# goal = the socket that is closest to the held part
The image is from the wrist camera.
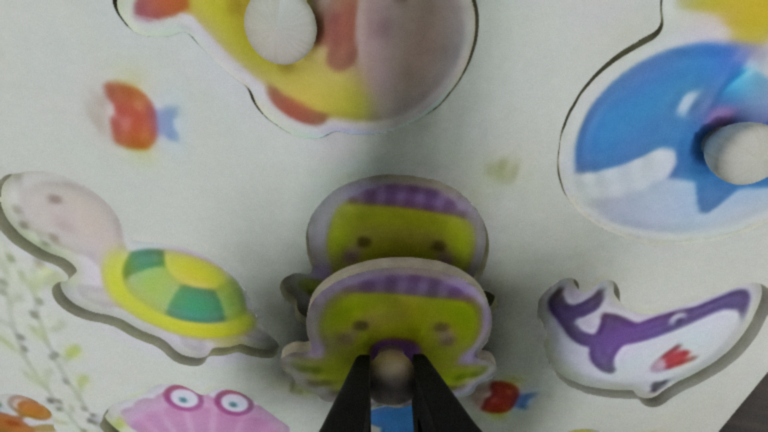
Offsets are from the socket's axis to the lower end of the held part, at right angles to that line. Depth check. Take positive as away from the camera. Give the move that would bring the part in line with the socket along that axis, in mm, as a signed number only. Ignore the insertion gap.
-14.0
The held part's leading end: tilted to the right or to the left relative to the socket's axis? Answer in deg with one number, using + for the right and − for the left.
-1
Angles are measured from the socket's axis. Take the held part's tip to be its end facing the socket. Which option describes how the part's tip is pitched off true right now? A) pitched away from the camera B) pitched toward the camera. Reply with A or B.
B
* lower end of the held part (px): (393, 342)
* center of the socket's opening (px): (392, 279)
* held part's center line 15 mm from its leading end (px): (396, 393)
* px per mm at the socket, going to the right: 3.6
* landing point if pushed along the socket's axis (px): (392, 318)
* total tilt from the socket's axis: 7°
